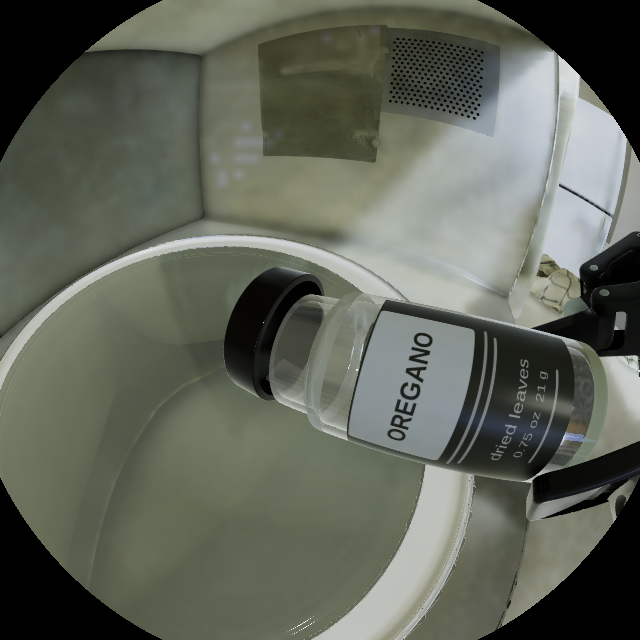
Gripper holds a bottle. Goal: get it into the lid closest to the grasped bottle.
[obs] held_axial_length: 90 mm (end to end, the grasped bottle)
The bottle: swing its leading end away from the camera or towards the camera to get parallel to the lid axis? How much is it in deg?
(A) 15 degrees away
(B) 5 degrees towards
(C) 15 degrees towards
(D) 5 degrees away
B

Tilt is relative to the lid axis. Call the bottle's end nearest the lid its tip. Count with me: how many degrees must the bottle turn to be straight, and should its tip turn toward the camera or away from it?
5 degrees, toward the camera.

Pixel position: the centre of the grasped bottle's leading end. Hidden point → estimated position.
(303, 350)

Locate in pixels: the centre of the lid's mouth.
(295, 340)

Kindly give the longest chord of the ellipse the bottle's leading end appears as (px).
113 px

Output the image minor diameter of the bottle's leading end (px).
52 px

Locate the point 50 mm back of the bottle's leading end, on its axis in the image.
(458, 391)

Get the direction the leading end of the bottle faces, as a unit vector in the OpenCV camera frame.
[-0.89, -0.20, 0.41]

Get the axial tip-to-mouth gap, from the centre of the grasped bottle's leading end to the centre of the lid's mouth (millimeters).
4 mm

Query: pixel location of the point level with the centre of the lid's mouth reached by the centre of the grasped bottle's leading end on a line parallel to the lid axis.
(293, 346)
